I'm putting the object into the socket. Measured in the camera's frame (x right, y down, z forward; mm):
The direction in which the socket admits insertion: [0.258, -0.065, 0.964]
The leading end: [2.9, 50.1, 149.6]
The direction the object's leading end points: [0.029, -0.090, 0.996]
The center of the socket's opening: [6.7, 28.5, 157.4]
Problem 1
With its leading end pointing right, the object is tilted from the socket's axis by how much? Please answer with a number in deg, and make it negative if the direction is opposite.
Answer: -13
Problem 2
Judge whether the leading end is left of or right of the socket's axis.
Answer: left
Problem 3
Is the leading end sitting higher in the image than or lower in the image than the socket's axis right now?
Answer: lower
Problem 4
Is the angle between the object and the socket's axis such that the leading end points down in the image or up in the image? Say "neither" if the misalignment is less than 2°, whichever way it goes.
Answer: neither
